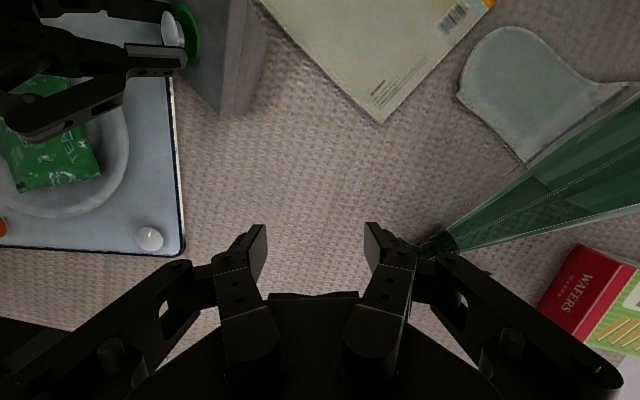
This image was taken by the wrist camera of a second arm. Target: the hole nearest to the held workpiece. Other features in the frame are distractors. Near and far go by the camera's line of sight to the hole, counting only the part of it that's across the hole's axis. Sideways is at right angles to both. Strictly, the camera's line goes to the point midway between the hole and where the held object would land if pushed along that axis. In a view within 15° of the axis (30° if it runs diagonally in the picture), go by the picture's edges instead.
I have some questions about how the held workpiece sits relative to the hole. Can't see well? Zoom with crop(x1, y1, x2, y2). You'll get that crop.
crop(130, 0, 240, 110)
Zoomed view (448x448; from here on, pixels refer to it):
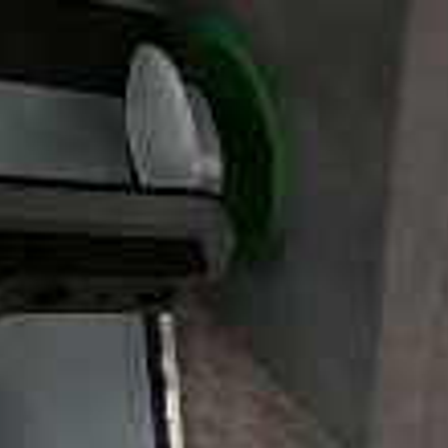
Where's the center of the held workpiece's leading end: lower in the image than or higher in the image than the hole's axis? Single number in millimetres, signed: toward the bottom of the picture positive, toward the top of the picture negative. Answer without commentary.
1
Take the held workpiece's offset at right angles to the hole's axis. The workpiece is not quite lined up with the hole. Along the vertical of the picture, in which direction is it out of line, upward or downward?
Downward
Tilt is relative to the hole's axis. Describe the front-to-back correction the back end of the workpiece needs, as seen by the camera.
Leaning toward the camera
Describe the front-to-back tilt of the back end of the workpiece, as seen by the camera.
Leaning away from the camera
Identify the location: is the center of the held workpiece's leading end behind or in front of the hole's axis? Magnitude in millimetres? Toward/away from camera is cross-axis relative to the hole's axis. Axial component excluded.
Behind, 2 mm
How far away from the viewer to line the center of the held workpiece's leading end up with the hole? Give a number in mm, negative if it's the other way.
-2
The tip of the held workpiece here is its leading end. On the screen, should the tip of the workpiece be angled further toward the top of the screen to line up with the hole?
Yes
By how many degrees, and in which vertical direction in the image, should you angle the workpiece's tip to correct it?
4° up
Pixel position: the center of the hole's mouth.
(229, 143)
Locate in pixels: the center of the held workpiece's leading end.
(201, 148)
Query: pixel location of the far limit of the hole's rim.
(190, 141)
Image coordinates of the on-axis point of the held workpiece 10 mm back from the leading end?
(141, 141)
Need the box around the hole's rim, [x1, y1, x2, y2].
[185, 41, 274, 237]
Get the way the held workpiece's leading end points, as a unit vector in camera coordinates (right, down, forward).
[0.72, -0.28, 0.63]
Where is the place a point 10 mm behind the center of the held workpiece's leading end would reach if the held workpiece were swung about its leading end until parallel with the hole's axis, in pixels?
(145, 146)
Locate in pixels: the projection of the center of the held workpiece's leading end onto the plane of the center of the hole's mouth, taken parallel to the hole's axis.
(224, 150)
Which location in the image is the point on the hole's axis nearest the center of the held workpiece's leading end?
(205, 142)
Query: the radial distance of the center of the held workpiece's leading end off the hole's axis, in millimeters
3 mm
